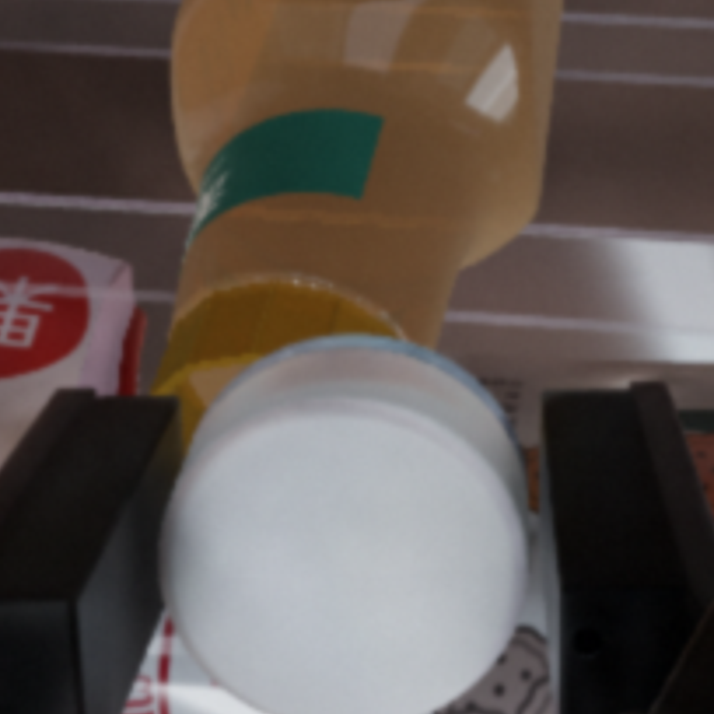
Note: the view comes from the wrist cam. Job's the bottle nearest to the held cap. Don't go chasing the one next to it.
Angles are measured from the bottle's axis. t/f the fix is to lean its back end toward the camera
false

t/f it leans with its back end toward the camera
true

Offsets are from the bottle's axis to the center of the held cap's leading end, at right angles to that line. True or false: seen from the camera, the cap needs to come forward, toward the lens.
False

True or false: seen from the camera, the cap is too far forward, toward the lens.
True

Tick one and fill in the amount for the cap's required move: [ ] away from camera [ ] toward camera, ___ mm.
Away from camera, 12 mm

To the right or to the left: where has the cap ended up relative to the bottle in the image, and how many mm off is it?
To the right, 11 mm

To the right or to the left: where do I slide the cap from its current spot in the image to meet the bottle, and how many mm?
To the left, 11 mm
